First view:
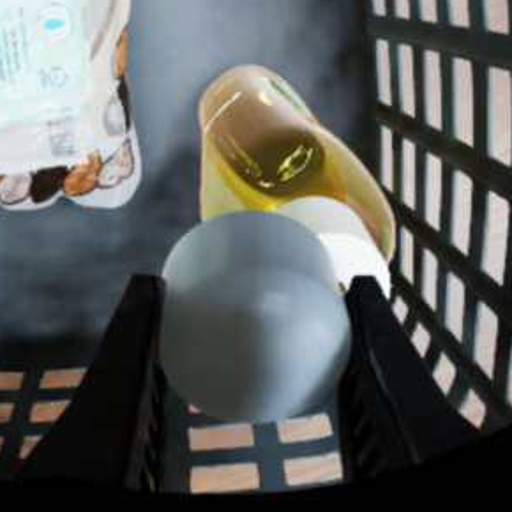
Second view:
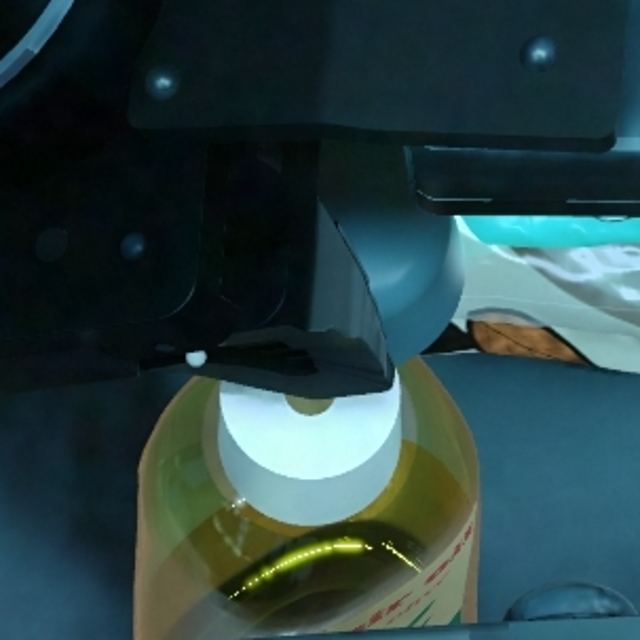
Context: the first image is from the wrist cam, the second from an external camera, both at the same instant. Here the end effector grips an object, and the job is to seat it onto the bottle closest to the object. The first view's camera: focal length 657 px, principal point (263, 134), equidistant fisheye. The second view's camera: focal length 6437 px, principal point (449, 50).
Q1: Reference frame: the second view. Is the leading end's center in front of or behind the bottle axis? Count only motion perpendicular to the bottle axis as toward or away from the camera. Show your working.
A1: The second view: leading end at (355, 271), bottle at (310, 390)
The first view: leading end at (248, 286), bottle at (328, 295)
Let g be the gap along the axis, d the offset away from the second view's camera, and s the offset to the right in the second view
s ≈ 6.6 mm
In the second view it looks 18.4 mm out along the axis: 0.32 g + 0.95 d - 0.01 s = 18.4
In the first view it looks -7.0 mm out along the axis: 0.49 g - 0.3 d - 0.82 s = -7.0
Solving: g = 7.2 mm, d = 17.0 mm
Final answer: behind

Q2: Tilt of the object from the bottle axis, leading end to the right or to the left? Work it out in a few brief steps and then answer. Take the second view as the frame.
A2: Leading end at (355, 271)
20 mm back along its center line: (341, 225)
If it were straight, that would be at (357, 226)
The difference has a component of 15.6 px to the left
At about 6.63 px/mm, that's 15.6 / 6.63 = 2.4 mm
Its back end leans asin(2.4 / 20) = 7° that way, so its leading end points to the right
Final answer: right
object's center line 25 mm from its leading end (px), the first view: (258, 369)
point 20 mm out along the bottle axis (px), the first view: (346, 343)
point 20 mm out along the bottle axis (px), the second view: (310, 347)
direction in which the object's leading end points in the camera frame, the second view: [0.09, 0.38, 0.92]
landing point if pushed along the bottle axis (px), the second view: (355, 286)
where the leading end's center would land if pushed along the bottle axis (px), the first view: (246, 271)

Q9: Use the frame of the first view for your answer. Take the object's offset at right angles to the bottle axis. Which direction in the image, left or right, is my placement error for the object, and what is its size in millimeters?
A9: Left, 15.1 mm

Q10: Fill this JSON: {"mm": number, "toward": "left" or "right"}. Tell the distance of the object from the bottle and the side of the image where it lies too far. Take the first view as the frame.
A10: {"mm": 15.1, "toward": "left"}
